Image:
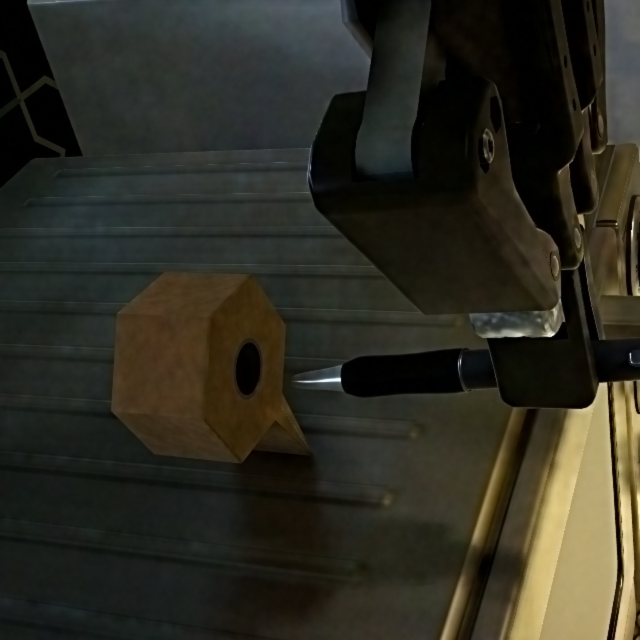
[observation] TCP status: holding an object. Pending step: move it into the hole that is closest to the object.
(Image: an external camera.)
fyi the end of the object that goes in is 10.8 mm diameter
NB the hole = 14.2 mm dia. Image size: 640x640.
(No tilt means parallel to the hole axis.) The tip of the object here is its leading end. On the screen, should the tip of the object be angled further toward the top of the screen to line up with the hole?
Yes
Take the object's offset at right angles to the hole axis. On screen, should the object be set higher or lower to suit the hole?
higher
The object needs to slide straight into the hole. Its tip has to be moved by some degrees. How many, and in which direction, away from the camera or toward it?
4.5 degrees, toward the camera.
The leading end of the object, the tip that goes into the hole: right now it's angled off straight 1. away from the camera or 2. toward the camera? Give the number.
1
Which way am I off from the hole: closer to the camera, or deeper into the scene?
Closer to the camera.
